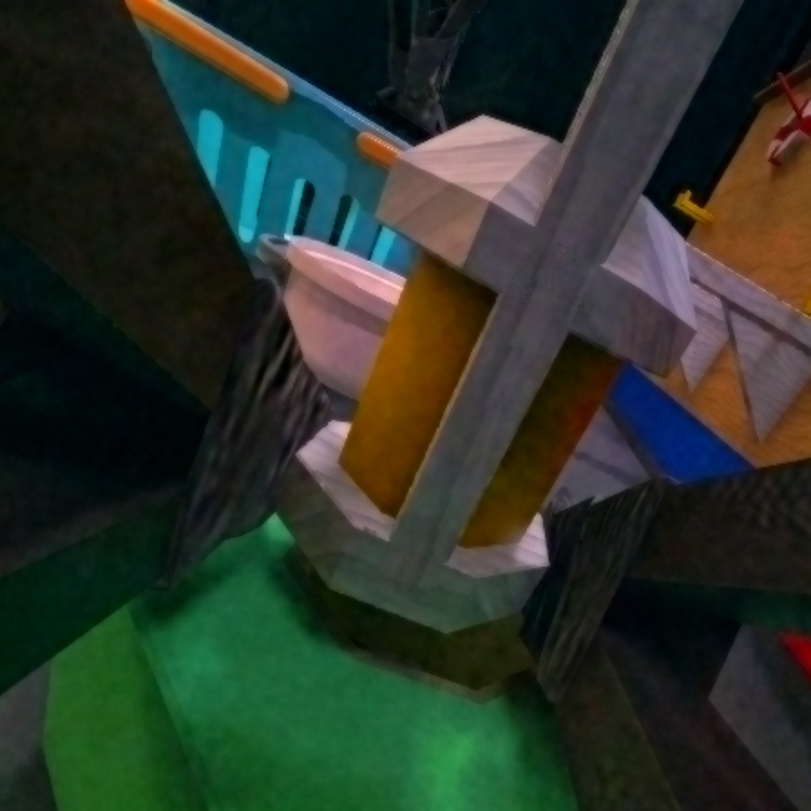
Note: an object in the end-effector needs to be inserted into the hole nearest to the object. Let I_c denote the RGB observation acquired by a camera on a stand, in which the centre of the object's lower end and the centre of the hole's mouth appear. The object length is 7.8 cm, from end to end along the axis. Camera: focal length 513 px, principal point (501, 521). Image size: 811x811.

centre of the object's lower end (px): (411, 540)
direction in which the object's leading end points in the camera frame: [-0.45, 0.80, 0.40]
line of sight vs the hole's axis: 56°
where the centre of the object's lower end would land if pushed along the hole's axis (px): (387, 590)
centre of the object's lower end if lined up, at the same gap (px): (459, 536)
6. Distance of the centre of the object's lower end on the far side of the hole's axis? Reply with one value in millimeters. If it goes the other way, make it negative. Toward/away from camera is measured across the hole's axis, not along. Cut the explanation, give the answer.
-6.8
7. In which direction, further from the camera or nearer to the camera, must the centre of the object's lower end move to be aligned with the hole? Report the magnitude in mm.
further, 6.8 mm
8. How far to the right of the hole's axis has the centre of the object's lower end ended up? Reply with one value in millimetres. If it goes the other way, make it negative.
-5.5
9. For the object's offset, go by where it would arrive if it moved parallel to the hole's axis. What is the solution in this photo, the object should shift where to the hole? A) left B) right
B
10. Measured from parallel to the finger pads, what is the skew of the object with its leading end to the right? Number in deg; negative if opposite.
0
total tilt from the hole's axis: 1°
